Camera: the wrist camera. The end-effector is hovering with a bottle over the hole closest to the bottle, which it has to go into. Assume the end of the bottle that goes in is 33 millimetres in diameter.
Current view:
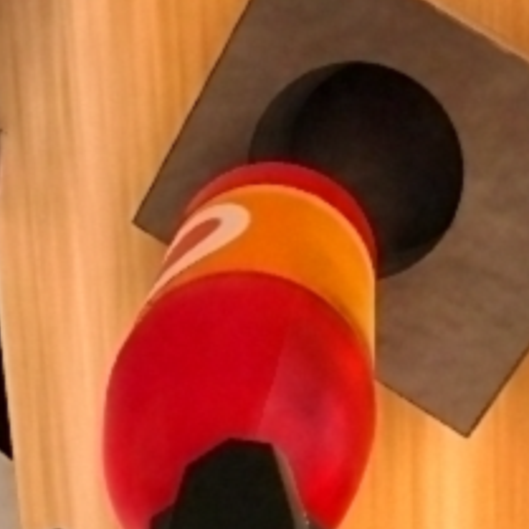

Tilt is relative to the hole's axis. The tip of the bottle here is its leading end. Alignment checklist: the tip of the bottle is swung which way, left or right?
left

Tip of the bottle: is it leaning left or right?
Left.

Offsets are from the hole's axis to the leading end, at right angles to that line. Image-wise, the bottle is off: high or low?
Low

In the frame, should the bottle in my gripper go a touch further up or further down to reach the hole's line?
up

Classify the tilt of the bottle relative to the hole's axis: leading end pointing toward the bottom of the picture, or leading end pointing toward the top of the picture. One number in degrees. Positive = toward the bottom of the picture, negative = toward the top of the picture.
-11

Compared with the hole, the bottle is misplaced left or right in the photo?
Left

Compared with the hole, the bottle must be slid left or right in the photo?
Right

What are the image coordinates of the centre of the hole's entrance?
[352, 174]

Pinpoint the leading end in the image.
[274, 257]

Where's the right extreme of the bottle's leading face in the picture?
[375, 256]

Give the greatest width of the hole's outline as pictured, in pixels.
221 px

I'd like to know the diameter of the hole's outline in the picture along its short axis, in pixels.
215 px

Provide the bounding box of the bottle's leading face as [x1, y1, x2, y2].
[175, 160, 375, 347]

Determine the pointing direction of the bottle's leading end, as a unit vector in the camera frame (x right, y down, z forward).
[0.11, -0.42, 0.90]

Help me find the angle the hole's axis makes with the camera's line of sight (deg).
12°

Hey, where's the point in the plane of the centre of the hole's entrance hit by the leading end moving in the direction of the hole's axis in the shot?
[290, 246]

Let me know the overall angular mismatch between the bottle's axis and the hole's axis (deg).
15°
